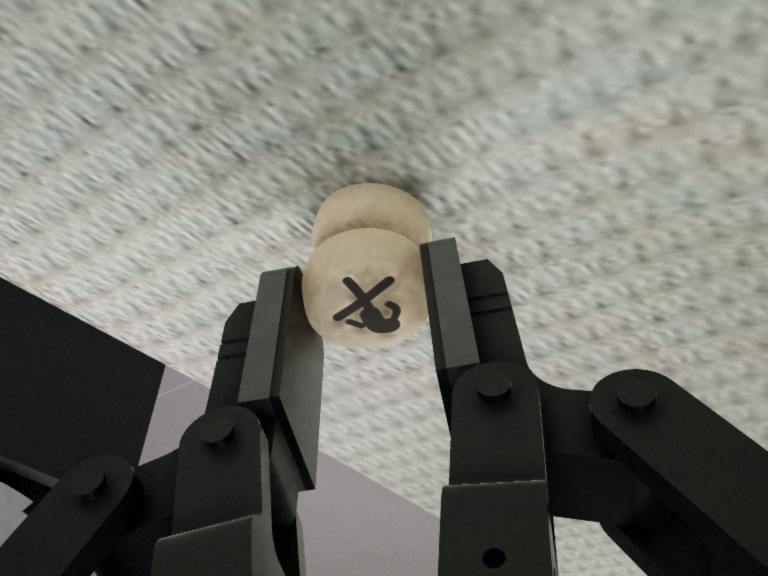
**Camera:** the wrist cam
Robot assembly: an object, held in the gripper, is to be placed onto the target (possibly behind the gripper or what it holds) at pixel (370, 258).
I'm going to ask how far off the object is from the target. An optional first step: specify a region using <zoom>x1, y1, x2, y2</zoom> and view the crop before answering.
<zoom>260, 170, 490, 400</zoom>
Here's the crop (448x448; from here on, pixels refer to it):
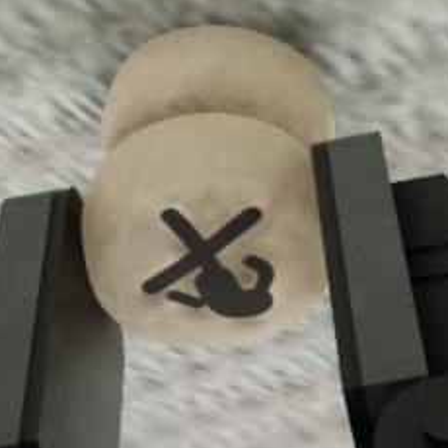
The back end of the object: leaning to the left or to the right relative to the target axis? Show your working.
Leading end at (206, 196)
10 mm back along its center line: (211, 268)
If it were straight, that would be at (197, 277)
The difference has a component of 12.3 px to the right
At about 10.4 px/mm, that's 12.3 / 10.4 = 1.2 mm
Its back end leans asin(1.2 / 10) = 7° that way, so its leading end points to the left
So: Right
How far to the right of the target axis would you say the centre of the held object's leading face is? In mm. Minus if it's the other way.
-0.5
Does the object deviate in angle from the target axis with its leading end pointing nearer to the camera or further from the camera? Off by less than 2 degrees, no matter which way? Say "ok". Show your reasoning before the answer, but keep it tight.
If it were straight, the object would be seen about 52° from end-on
It's seen about 44° from end-on
Its back end leans 52 - 44 = 8° nearer to the camera, so its leading end points further from the camera
So: Further
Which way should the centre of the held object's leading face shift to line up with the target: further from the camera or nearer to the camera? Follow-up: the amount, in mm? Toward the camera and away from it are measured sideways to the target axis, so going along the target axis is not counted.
5.8 mm further
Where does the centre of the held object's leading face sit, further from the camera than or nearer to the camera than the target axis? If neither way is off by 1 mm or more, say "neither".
Nearer
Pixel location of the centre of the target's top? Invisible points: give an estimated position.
(214, 171)
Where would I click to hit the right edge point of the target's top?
(325, 183)
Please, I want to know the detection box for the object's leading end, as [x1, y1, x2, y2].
[87, 106, 325, 276]
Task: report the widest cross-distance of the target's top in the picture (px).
220
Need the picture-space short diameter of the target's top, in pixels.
140
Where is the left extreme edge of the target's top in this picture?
(102, 159)
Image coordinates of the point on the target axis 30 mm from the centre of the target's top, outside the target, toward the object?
(188, 415)
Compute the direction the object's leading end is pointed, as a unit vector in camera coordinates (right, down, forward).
[-0.06, -0.71, 0.70]
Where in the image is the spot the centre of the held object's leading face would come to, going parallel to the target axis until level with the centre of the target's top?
(213, 135)
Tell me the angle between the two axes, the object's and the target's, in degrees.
11
